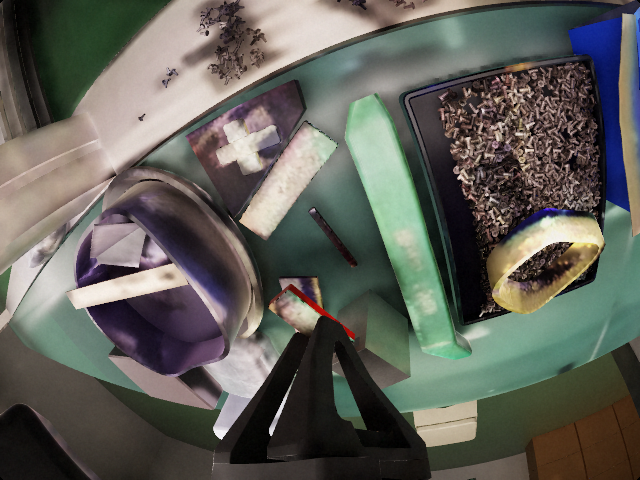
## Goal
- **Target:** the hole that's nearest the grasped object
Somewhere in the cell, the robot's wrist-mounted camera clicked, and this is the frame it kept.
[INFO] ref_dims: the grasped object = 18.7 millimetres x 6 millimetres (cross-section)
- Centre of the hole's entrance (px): (347, 347)
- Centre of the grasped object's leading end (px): (343, 344)
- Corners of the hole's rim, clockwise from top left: (336, 349), (359, 336), (358, 345), (334, 358)
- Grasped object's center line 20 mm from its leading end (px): (317, 325)
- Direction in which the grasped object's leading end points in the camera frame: [0.73, 0.65, 0.21]
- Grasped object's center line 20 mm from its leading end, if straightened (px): (316, 326)
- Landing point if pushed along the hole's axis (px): (348, 348)
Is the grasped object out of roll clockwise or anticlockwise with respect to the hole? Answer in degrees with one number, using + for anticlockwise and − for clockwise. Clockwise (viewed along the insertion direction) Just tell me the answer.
+3
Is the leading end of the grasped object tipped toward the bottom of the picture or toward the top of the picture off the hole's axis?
Down
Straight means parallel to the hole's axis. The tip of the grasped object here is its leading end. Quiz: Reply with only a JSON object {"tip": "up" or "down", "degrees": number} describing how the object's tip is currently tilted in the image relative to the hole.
{"tip": "down", "degrees": 2}
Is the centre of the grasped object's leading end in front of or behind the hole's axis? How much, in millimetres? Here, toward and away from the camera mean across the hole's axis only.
In front, 1.7 mm
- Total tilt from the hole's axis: 2°
